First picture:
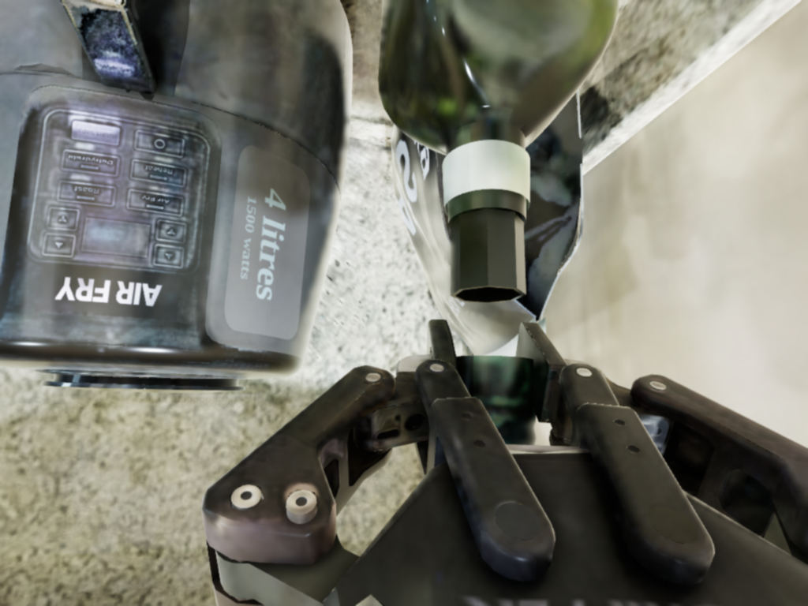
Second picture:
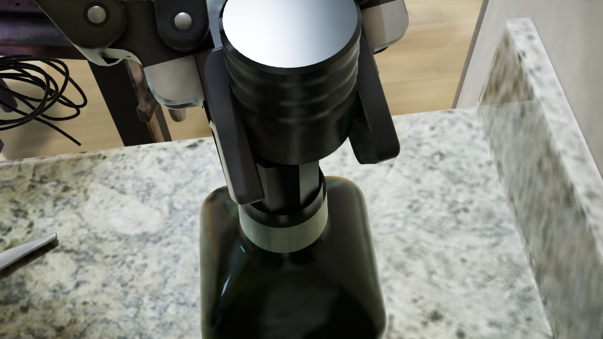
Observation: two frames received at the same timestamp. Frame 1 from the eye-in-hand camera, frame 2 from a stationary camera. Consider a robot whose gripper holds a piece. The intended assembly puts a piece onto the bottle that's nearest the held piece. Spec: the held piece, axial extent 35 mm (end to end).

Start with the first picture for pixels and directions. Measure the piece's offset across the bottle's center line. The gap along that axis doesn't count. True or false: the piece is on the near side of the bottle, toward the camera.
False

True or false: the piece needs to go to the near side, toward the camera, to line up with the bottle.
True

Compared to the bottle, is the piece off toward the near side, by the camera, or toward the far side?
Toward the far side, 11 mm.
